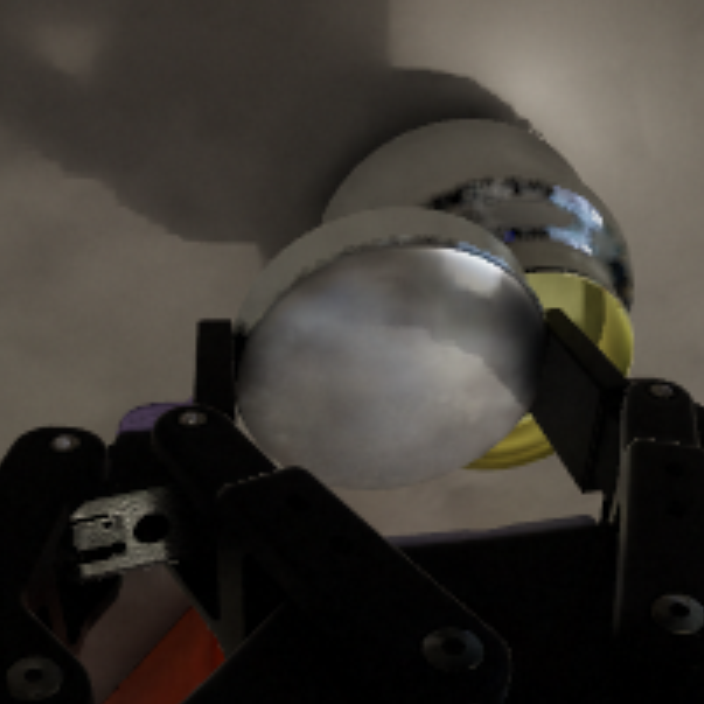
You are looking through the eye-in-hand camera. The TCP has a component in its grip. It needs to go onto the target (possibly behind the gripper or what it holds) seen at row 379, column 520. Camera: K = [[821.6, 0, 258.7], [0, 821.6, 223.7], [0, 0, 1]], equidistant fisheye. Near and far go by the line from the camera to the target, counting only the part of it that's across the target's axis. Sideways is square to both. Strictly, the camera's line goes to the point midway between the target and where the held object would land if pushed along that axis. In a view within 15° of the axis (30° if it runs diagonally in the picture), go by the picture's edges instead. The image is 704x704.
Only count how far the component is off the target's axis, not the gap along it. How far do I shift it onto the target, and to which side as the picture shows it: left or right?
24 mm to the right
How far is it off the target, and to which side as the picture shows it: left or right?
24 mm to the left
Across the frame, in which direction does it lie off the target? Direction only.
left
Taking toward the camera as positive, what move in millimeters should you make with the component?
-26 mm
